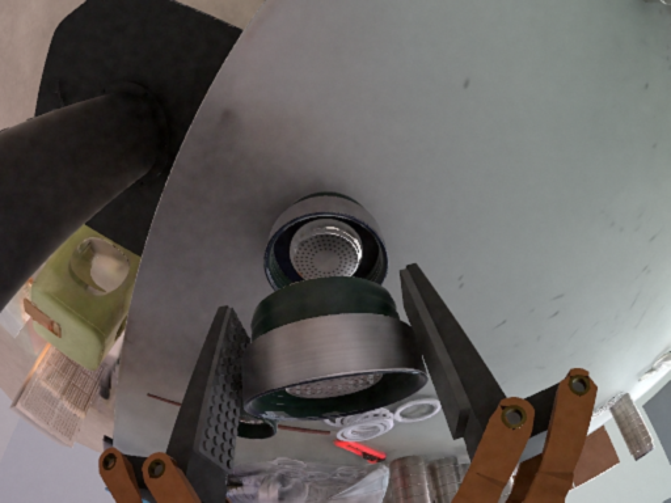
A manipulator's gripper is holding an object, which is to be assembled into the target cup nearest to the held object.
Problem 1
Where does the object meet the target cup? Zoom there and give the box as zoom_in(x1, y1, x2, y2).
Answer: zoom_in(180, 80, 540, 440)
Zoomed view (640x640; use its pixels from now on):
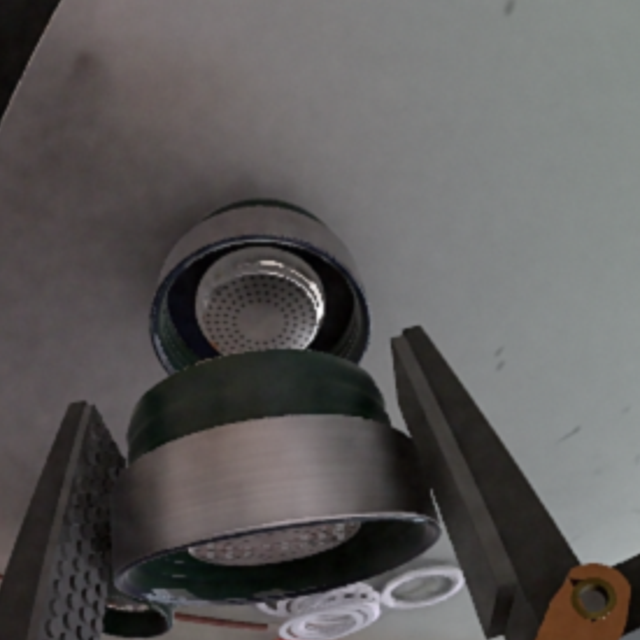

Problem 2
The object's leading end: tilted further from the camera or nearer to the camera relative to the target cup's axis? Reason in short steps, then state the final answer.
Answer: If it were straight, the object would be seen about 46° from end-on
It's seen about 62° from end-on
Its tail end leans 62 - 46 = 16° further from the camera, so its leading end points nearer to the camera
=> nearer

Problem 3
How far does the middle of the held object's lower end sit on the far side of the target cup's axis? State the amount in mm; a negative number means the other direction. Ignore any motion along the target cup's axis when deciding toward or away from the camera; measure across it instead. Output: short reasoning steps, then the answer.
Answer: Leading end at [255, 422], target cup at [260, 335]
Gap along the axis ≈ 41.9 mm
Pushed straight in, it lands at [256, 319]
Its miss has a component of 15.8 px nearer to the camera
Scale that way ≈ 2.69 px/mm
Offset = 15.8 / 2.69 = 5.9 mm
=> -5.9

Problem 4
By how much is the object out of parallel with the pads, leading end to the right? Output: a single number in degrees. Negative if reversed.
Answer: 0

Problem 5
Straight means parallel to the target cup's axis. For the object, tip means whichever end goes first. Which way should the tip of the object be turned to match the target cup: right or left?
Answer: Right

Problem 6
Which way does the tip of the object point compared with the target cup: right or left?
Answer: Left
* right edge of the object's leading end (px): [376, 406]
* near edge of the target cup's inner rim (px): [261, 239]
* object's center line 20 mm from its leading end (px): [268, 500]
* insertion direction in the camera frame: [-0.02, -0.56, 0.83]
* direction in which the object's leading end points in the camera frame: [-0.16, -0.75, 0.64]
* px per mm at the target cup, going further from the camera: 2.6
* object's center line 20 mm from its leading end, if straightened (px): [255, 489]
